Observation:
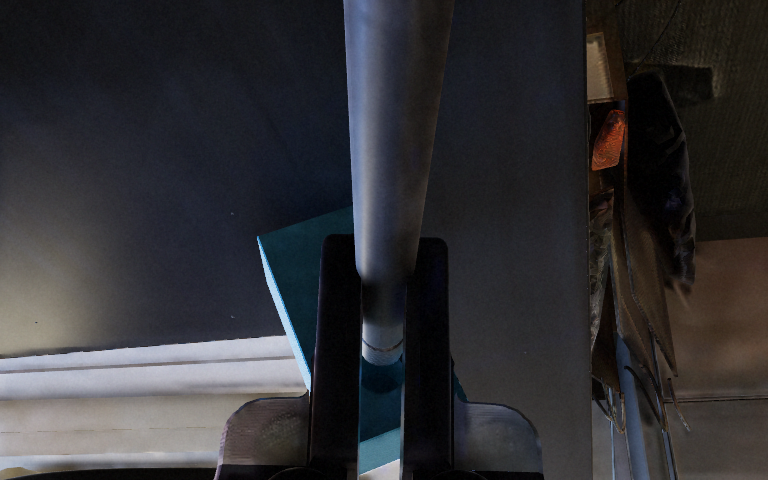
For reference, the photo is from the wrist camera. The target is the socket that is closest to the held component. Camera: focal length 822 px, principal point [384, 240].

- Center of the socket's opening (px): [379, 371]
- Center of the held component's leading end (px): [381, 347]
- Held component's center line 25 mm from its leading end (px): [383, 312]
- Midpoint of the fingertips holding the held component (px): [384, 265]
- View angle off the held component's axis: 14°
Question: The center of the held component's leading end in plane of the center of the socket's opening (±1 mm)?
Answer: No
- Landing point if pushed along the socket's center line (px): [380, 357]
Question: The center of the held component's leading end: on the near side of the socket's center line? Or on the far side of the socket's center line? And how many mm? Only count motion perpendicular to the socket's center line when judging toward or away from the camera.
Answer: 3.1 mm to the far side
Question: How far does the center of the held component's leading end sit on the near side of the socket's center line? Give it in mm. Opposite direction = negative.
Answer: -3.1
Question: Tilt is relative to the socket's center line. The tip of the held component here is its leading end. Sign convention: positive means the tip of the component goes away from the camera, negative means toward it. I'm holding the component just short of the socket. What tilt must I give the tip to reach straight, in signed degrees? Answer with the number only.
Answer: -9
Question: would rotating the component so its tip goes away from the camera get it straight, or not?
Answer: no
